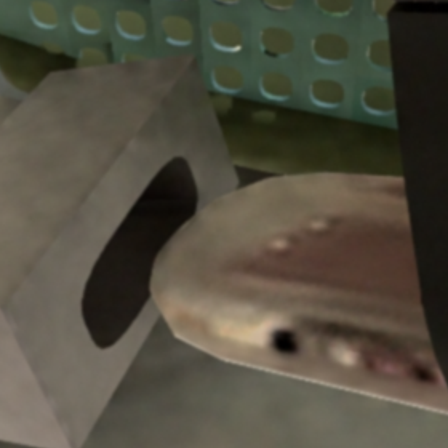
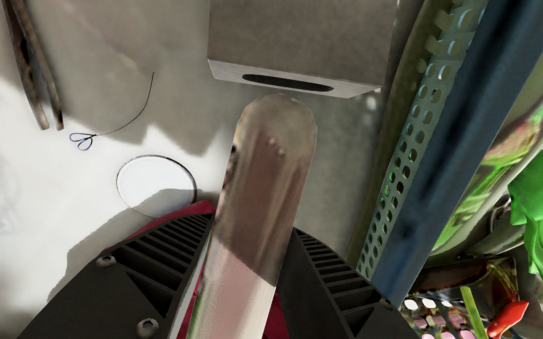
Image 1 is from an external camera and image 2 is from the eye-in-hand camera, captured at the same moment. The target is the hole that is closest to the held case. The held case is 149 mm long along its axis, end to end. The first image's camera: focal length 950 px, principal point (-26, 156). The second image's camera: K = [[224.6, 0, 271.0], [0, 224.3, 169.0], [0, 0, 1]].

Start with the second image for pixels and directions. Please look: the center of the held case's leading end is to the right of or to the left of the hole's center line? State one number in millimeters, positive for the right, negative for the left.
0.2

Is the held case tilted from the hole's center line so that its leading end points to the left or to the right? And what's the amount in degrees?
Right, 9 degrees

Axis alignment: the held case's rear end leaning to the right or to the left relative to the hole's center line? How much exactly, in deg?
Left, 9 degrees

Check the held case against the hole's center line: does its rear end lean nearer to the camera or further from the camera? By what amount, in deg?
Nearer, 1 degree

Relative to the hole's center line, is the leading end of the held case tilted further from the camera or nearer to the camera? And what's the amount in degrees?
Further, 1 degree

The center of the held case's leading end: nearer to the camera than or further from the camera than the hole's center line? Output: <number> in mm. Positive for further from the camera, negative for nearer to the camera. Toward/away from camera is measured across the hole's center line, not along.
0.0
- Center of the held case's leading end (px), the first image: (174, 246)
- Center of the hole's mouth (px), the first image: (145, 246)
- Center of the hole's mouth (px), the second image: (288, 83)
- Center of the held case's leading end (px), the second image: (287, 95)
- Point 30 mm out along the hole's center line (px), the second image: (280, 157)
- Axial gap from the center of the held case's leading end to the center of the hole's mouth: 4.7 mm
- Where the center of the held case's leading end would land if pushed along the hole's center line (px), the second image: (289, 83)
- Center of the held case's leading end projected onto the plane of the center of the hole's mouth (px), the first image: (145, 245)
